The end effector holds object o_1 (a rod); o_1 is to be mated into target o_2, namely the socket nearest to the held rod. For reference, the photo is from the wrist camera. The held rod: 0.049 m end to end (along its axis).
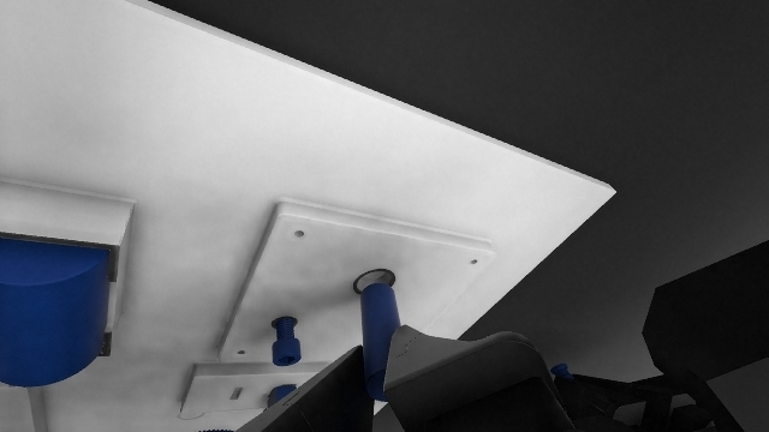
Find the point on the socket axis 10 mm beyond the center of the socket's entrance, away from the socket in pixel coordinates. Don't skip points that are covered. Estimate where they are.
(379, 300)

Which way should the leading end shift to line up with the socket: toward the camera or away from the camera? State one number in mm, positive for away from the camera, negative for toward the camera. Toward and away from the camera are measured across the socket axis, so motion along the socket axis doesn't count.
0

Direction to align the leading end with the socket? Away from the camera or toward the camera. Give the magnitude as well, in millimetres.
0 mm

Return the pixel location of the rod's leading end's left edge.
(360, 300)

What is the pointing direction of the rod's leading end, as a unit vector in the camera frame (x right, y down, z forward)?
[-0.10, -0.42, 0.90]

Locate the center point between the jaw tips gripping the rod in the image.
(387, 342)

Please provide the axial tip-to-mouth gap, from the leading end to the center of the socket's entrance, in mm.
8

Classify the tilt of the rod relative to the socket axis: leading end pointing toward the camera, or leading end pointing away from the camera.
away

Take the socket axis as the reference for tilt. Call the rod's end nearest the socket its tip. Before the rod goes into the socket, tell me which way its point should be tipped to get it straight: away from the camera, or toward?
Toward

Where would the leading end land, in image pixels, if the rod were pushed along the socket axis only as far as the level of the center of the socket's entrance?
(373, 282)

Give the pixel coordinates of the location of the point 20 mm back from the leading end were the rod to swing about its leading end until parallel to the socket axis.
(388, 336)

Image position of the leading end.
(377, 296)

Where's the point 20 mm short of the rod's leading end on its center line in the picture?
(381, 326)

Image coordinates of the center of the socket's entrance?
(374, 282)

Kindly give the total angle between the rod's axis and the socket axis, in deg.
21
